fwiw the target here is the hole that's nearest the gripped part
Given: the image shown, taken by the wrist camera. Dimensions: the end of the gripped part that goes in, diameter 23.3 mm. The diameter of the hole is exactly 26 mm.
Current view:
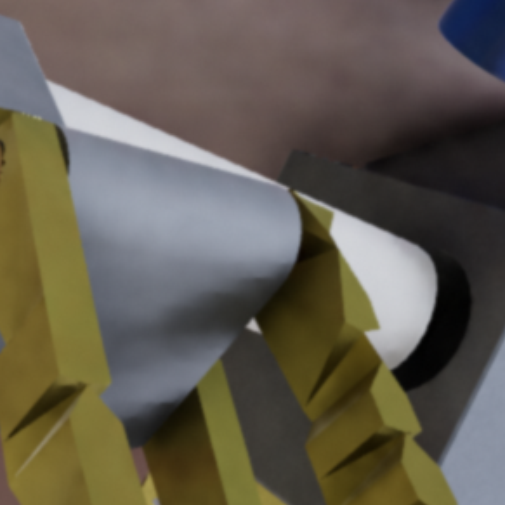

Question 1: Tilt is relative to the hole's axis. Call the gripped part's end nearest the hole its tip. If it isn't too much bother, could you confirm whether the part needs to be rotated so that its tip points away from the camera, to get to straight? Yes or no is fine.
Yes
